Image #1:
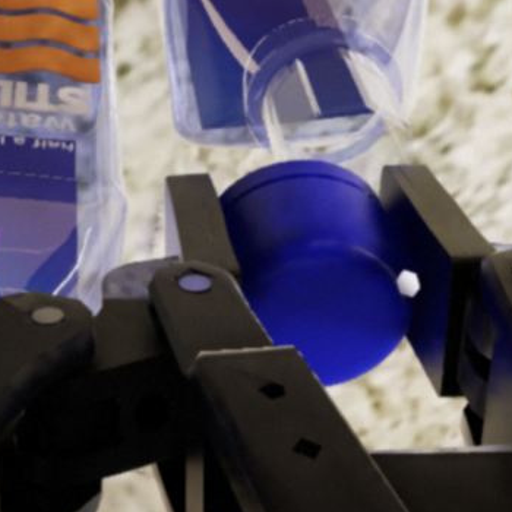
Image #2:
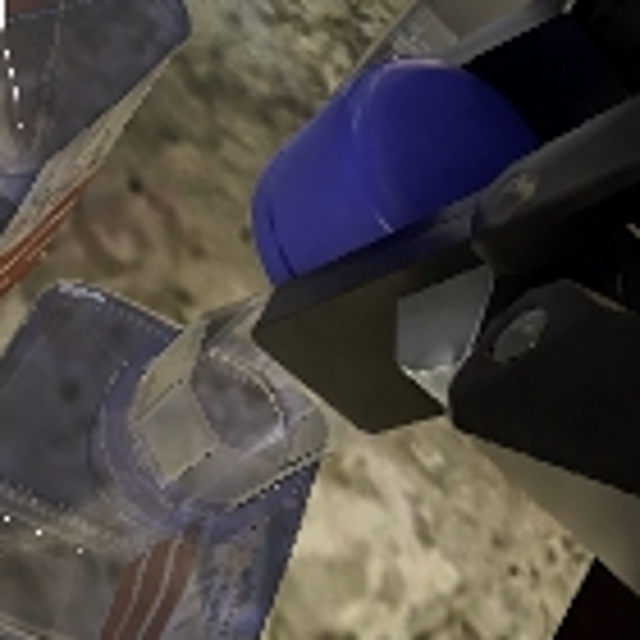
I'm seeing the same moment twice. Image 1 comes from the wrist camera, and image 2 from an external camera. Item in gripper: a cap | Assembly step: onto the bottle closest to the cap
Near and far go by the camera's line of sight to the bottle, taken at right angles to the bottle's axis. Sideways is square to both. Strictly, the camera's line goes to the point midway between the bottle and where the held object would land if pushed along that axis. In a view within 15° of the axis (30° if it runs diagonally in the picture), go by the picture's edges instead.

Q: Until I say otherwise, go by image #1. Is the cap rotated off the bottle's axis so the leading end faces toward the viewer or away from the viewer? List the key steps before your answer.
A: Leading end at (292, 237)
20 mm back along its center line: (314, 315)
If it were straight, that would be at (315, 318)
The difference has a component of 3.0 px toward the viewer
At about 4.65 px/mm, that's 3.0 / 4.65 = 0.6 mm
Its rear end leans asin(0.6 / 20) = 2° that way, so its leading end points away from the viewer
Answer: away

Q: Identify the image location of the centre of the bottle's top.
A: (347, 160)

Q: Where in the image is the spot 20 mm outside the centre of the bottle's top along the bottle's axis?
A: (373, 227)

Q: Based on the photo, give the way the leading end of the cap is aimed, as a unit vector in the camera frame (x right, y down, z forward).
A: [-0.04, -0.55, 0.83]

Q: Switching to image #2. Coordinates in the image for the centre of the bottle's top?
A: (272, 381)

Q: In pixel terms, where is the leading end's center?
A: (364, 241)

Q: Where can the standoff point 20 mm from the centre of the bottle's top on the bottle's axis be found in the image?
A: (342, 328)

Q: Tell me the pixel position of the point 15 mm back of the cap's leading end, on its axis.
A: (429, 190)

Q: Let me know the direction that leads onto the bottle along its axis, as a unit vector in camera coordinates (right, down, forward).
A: [-0.58, 0.40, 0.71]

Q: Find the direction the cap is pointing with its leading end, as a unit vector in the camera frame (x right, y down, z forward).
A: [-0.61, 0.39, 0.69]

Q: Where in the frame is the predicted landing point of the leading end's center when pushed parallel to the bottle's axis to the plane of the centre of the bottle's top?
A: (298, 298)

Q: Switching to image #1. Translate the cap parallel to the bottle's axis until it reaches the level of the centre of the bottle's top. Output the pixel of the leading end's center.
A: (274, 171)
